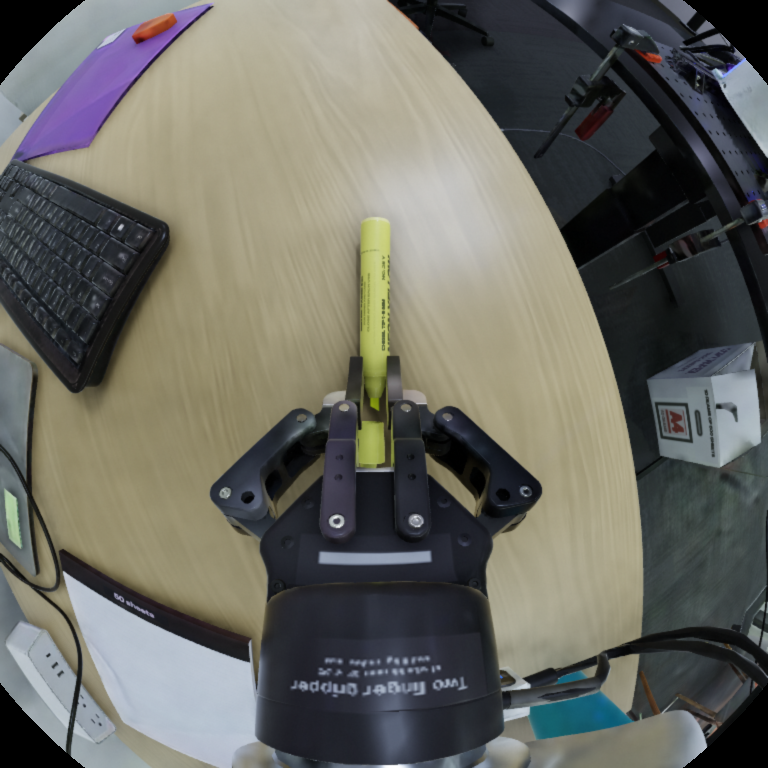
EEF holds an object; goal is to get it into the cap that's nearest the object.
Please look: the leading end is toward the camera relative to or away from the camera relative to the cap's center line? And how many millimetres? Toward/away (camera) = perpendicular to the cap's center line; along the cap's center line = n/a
Hard to tell from this view: somewhere between 9.0 mm toward and 18.0 mm away. A closer look or another angle would help.

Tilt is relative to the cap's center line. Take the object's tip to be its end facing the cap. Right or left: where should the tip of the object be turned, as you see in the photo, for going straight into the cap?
left

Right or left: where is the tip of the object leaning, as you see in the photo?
right

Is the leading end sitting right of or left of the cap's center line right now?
right

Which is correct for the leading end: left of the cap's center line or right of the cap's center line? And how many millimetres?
right, 2.9 mm

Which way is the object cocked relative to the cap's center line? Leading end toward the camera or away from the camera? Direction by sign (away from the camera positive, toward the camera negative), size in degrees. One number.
4

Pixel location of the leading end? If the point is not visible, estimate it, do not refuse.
(376, 410)

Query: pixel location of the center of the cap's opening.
(370, 422)

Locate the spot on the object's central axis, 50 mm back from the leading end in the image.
(376, 322)

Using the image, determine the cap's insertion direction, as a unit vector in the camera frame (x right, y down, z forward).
[-0.06, 1.00, -0.03]

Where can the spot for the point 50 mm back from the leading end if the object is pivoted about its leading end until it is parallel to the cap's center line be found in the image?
(381, 324)

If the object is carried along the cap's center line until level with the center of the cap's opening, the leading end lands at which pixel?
(375, 422)
